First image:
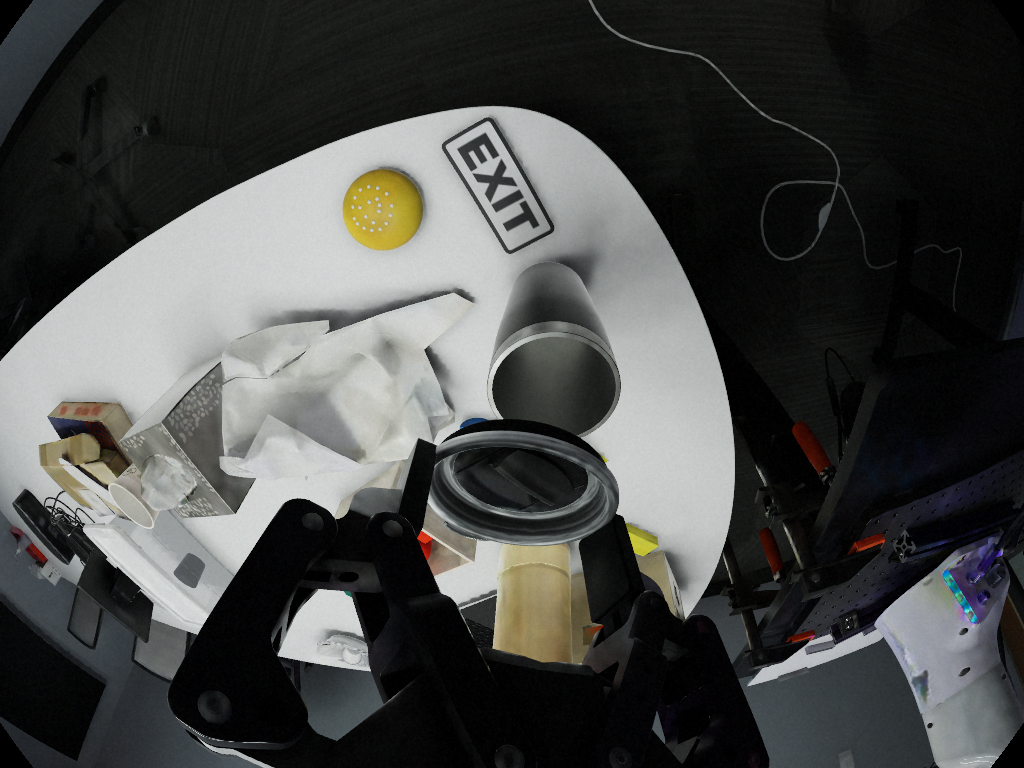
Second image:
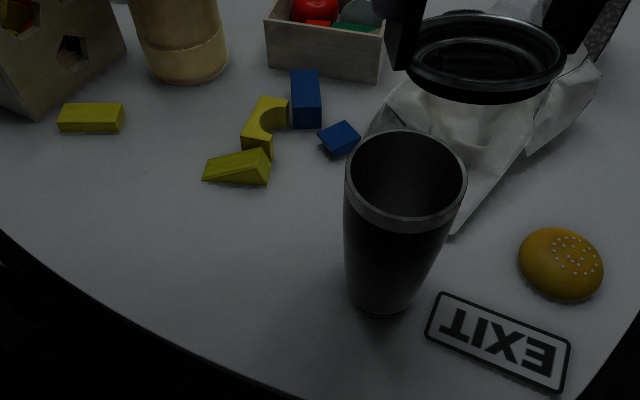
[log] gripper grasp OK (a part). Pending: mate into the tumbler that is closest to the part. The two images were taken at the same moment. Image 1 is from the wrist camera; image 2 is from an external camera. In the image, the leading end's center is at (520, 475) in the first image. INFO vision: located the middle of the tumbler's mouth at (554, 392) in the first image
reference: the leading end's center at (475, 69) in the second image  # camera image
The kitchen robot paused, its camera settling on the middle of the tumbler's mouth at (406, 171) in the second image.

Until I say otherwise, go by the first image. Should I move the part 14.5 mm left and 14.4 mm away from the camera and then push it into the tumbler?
No. That move goes the wrong way. Swing the part's tail end 5 degrees right and 10 degrees towards the camera, pivoting on its leading end. Shift the part 14.5 mm right and 14.4 mm away from the camera. Then slide it straight in.
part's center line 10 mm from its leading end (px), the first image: (517, 499)
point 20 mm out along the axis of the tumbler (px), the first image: (555, 415)
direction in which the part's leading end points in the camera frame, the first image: [0.13, -0.68, 0.72]
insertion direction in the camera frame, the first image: [0.05, -0.55, 0.83]
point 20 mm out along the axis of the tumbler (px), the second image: (411, 147)
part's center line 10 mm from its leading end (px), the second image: (479, 48)
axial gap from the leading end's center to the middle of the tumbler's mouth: 74.6 mm
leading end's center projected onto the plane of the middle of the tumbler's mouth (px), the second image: (441, 174)
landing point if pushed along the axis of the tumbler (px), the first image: (525, 369)

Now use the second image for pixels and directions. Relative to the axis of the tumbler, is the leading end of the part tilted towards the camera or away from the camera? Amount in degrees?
towards, 10 degrees

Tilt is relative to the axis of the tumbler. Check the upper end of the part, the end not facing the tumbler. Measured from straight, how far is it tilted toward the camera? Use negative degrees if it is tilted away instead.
-10°
